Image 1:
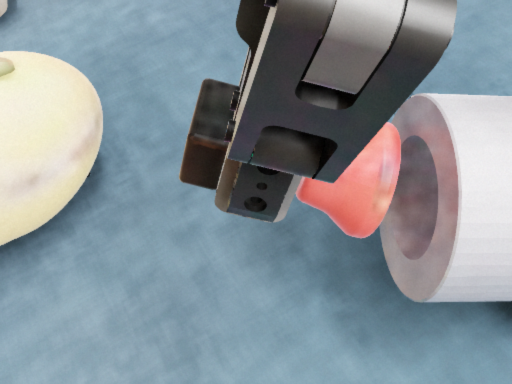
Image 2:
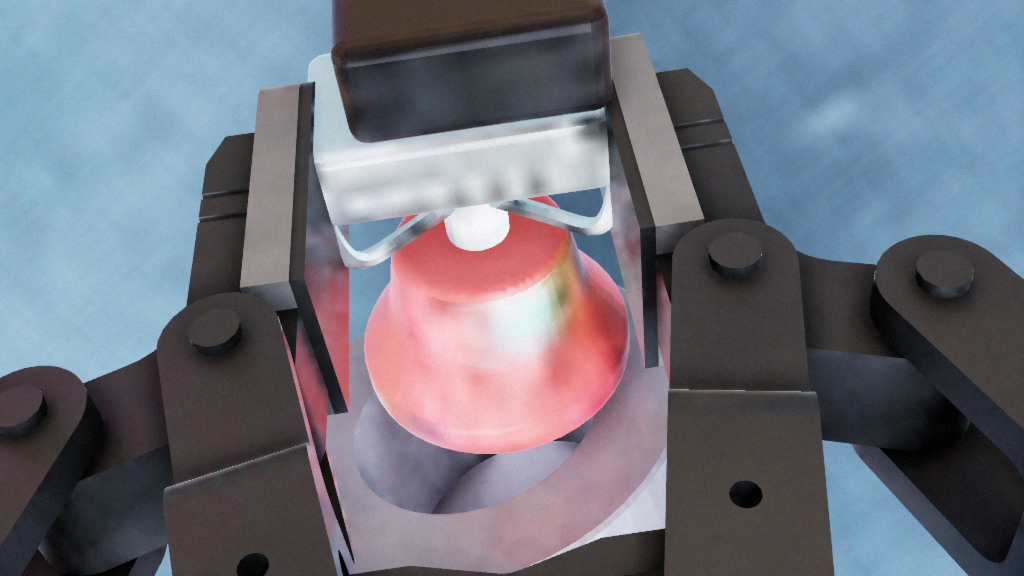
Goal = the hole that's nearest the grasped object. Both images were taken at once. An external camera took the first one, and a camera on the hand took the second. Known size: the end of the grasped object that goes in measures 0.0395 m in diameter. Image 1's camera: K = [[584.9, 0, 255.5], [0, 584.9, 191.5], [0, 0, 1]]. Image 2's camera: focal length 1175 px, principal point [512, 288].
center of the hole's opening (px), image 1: [411, 197]
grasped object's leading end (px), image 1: [378, 181]
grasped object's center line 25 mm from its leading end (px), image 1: [307, 164]
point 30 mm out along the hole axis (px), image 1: [321, 196]
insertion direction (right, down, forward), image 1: [0.99, 0.01, 0.13]
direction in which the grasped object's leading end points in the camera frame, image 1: [0.97, 0.23, 0.11]
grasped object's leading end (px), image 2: [499, 353]
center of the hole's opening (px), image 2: [474, 410]
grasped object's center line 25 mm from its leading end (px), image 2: [479, 236]
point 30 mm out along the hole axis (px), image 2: [408, 267]
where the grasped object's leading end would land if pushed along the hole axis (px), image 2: [517, 395]
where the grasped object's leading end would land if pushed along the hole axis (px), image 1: [405, 182]
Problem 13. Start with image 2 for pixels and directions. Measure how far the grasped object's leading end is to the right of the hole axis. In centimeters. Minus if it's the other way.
0.7
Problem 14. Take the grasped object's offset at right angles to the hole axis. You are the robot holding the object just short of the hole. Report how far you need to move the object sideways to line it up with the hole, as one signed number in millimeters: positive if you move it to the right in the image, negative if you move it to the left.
-7 mm
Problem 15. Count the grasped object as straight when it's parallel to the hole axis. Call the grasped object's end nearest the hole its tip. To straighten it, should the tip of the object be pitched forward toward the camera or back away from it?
The tip should be pitched forward toward the camera.
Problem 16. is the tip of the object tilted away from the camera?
yes
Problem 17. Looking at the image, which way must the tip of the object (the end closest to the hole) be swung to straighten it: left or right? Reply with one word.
right
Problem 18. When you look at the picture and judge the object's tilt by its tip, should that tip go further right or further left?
The tip should go further right.
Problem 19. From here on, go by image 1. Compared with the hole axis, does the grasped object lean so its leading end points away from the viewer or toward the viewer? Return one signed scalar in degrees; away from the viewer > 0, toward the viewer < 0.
-1
